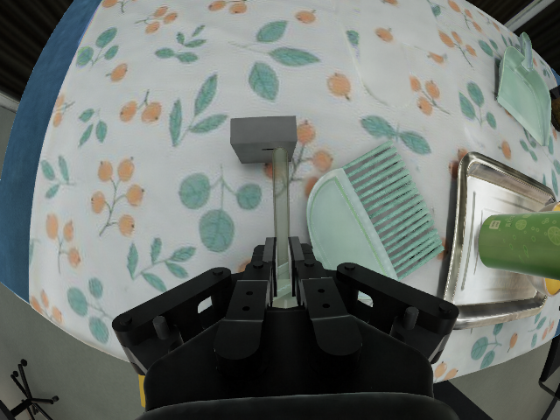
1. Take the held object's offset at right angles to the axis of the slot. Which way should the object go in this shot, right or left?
It should go left.

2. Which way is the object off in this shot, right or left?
It's off to the right.
